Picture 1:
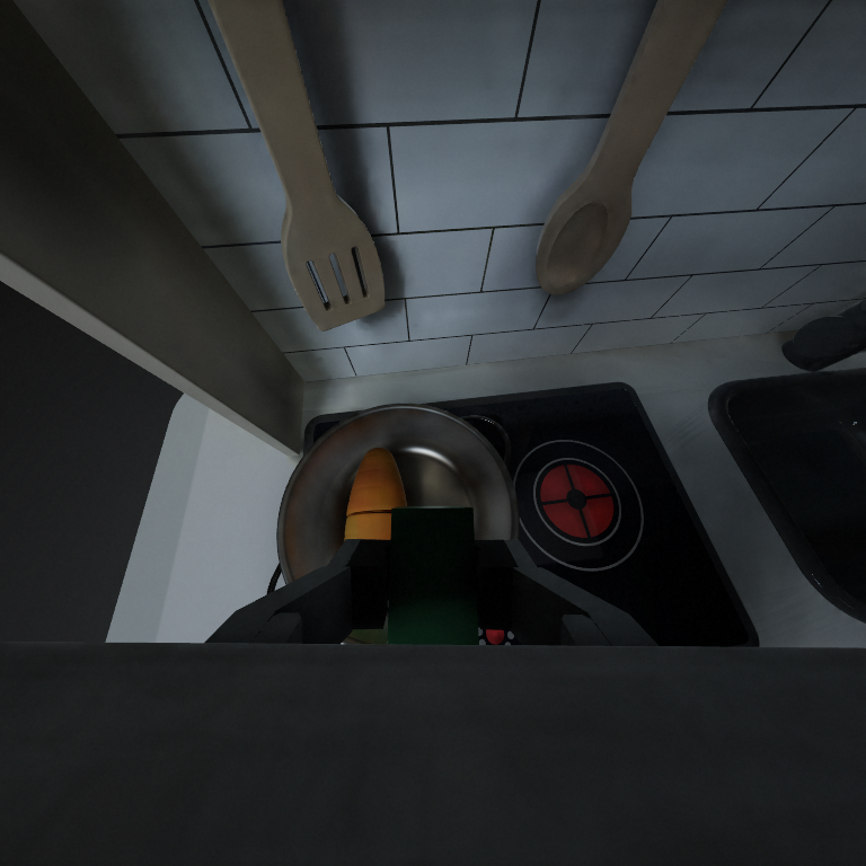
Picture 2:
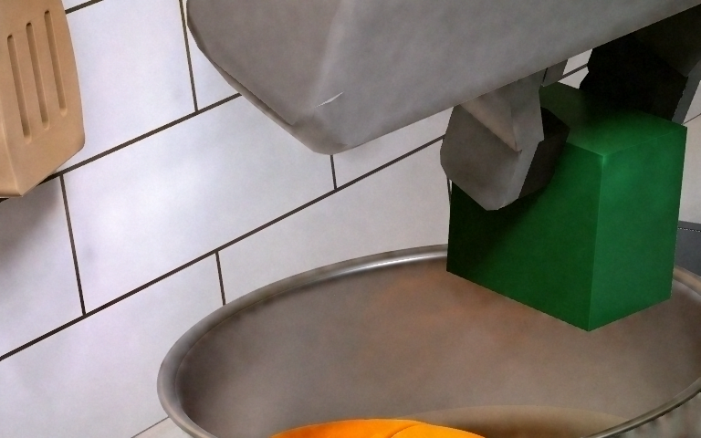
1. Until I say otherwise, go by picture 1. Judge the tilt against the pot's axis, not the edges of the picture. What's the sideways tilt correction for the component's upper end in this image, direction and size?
Left, 5°
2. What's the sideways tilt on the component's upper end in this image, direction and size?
Right, 5°
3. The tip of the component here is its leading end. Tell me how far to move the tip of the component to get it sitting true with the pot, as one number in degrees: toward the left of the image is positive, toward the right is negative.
-5°
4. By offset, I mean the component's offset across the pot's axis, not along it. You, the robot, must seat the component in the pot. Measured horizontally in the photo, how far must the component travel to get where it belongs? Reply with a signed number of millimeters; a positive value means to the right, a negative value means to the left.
-13.9 mm
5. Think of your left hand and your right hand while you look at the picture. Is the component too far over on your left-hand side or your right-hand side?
It's too far over on the right-hand side.
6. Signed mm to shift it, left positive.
13.9 mm
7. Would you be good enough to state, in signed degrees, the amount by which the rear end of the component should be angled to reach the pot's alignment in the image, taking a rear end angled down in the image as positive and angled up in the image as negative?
-8°
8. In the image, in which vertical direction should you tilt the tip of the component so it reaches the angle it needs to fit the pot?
Down
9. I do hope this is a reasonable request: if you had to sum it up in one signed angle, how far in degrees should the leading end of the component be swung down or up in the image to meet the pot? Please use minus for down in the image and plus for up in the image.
-8°
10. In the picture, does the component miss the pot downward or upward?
It misses downward in the picture.
